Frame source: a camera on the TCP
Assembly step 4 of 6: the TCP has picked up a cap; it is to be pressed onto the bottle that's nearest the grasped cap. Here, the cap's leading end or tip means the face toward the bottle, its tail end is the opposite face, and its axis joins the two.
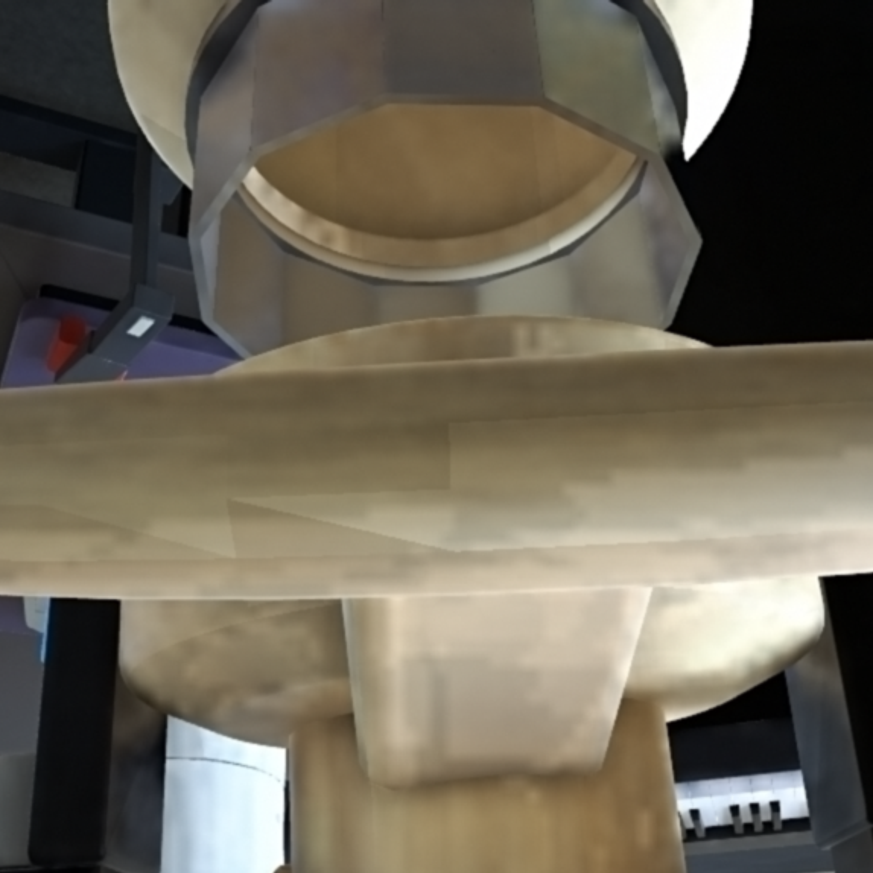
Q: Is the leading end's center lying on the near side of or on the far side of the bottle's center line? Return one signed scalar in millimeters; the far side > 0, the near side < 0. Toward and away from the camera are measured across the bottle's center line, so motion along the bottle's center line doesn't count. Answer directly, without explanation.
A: -4.4
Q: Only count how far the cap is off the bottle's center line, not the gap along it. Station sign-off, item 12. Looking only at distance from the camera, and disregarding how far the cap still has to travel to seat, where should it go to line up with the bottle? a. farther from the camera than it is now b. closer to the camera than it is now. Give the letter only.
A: a
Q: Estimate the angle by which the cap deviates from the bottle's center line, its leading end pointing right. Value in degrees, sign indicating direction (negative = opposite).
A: -1.2
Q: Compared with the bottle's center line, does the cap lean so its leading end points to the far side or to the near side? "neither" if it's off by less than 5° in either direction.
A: Near side
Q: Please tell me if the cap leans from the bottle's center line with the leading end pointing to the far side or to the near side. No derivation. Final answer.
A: Near side
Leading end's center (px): (455, 462)
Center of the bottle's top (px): (444, 282)
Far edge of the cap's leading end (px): (459, 554)
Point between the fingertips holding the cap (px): (457, 440)
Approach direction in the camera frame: [-0.03, -0.85, 0.52]
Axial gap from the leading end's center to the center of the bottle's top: 28.7 mm
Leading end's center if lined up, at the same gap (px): (454, 482)
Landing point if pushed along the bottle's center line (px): (444, 260)
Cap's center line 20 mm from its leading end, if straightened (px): (465, 633)
